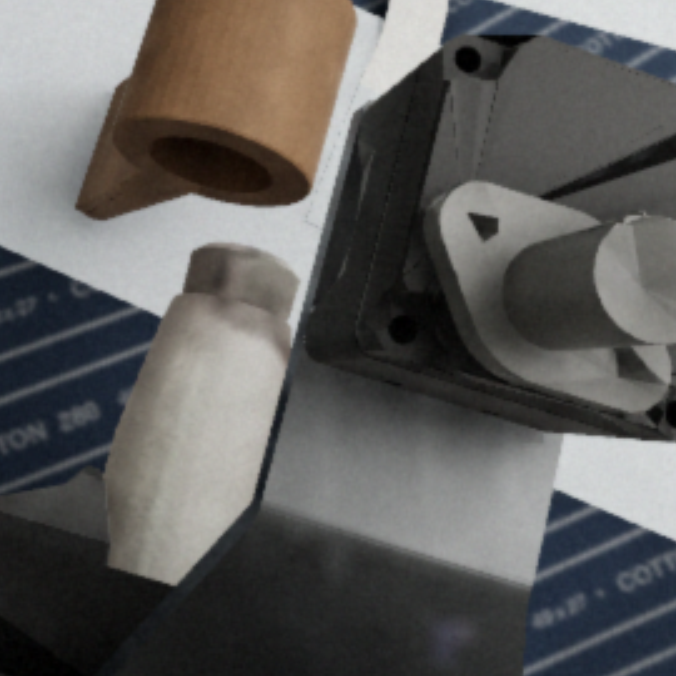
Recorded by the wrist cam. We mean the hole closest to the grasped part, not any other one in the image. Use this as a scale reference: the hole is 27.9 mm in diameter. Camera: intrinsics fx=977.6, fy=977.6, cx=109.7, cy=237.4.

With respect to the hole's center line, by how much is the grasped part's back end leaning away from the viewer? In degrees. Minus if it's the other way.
-1.3
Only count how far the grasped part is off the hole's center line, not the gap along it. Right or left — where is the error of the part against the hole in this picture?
Right
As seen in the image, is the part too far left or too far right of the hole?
Too far right
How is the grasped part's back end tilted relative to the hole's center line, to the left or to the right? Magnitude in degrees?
0.6 degrees right
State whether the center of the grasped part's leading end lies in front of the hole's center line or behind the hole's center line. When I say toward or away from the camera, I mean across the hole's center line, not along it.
in front
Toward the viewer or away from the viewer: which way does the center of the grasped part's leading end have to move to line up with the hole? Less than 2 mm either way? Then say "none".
away
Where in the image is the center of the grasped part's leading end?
[247, 259]
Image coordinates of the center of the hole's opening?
[209, 165]
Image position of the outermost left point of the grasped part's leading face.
[196, 244]
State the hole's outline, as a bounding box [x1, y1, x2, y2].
[147, 136, 272, 192]
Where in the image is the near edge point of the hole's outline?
[213, 142]
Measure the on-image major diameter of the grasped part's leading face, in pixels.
106
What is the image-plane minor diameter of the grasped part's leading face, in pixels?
30
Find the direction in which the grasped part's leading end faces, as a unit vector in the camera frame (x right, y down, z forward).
[0.29, -0.92, 0.27]
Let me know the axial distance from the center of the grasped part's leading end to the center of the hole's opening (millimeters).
19.3
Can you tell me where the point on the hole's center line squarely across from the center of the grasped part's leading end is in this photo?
[183, 248]
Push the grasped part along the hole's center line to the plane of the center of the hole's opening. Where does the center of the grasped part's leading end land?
[272, 172]
